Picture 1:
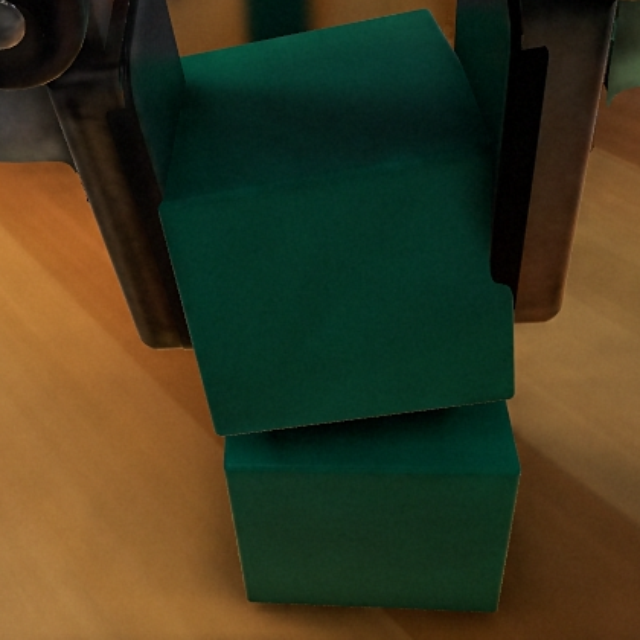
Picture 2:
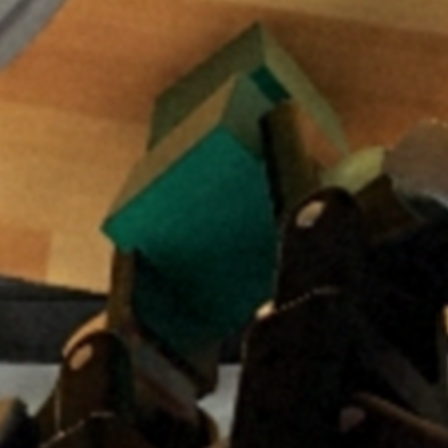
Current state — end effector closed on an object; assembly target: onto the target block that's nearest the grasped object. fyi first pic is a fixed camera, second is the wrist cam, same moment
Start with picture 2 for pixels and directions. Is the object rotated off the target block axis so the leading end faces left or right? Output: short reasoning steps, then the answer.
Leading end at [238, 171]
20 mm back along its center line: [226, 215]
If it were straight, that would be at [241, 220]
The difference has a component of 14.9 px left
At about 5.77 px/mm, that's 14.9 / 5.77 = 2.6 mm
Its tail end leans asin(2.6 / 20) = 7° that way, so its leading end points right
Answer: right

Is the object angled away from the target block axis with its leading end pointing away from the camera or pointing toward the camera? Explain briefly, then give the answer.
Leading end at [238, 171]
20 mm back along its center line: [226, 215]
If it were straight, that would be at [241, 220]
The difference has a component of 5.1 px toward the camera
At about 5.02 px/mm, that's 5.1 / 5.02 = 1.0 mm
Its tail end leans asin(1.0 / 20) = 3° that way, so its leading end points away from the camera
Answer: away

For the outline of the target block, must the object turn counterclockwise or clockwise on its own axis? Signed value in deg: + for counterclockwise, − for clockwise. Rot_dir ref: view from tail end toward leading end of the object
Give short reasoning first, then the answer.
Across its leading end, its midline runs from [185, 118] to [291, 222]
Matched to the target block, that would run from [191, 113] to [284, 227]
So it's rolled about 7° counterclockwise
Answer: -7

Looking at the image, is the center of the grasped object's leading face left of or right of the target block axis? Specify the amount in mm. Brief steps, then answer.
Leading end at [238, 171], target block at [251, 163]
Gap along the axis ≈ 3.9 mm
Pushed straight on, it lands at [238, 163]
Its miss has a component of 12.9 px left
Scale that way ≈ 5.15 px/mm
Offset = 12.9 / 5.15 = 2.5 mm
Answer: left, 2.5 mm

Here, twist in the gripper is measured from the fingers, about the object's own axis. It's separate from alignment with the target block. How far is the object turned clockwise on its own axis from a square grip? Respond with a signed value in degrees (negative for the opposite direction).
-6

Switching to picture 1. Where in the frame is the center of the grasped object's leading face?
[340, 324]

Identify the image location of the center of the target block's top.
[359, 357]

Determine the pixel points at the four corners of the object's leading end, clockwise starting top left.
[205, 265], [443, 227], [517, 401], [215, 440]

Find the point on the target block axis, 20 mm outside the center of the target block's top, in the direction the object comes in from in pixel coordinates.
[356, 226]

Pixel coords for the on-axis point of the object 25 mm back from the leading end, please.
[312, 132]

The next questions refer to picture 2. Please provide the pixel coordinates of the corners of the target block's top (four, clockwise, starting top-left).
[145, 151], [265, 64], [355, 173], [237, 254]

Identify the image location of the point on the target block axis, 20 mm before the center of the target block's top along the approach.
[254, 210]

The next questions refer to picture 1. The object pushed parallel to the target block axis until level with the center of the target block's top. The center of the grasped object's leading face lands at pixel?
[340, 347]
